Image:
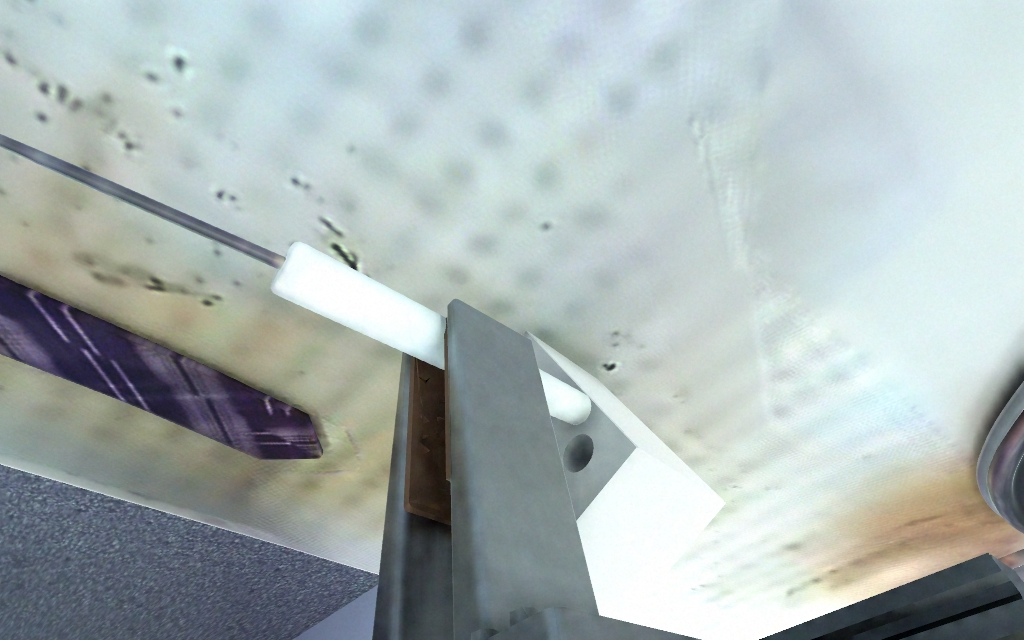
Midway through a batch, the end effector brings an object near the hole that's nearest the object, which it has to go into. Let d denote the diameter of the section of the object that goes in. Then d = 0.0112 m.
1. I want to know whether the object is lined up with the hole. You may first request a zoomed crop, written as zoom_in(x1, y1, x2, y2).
zoom_in(500, 320, 680, 500)
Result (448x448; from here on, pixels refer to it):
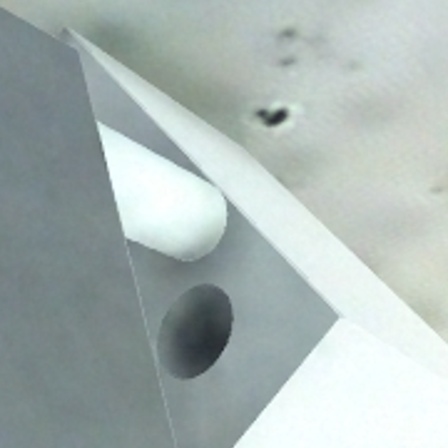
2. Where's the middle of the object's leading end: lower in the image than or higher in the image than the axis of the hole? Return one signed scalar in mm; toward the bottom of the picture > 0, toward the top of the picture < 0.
-11.5
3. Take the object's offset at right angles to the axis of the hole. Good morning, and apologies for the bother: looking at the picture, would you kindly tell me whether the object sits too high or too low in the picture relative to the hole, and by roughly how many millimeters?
Too high, by 11.5 mm
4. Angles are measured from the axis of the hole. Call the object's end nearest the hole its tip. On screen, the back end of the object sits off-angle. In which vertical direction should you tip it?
Up
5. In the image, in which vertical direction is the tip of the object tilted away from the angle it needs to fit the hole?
Up
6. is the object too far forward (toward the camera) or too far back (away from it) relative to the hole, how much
too far back, 7.6 mm
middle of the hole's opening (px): [194, 331]
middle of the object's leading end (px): [203, 225]
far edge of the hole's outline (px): [166, 312]
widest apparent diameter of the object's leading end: 80 px
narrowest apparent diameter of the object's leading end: 52 px
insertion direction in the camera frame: [0.72, 0.50, 0.49]
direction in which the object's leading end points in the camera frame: [0.76, 0.42, 0.50]
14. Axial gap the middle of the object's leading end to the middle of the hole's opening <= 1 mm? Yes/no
yes
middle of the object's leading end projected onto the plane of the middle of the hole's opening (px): [205, 226]
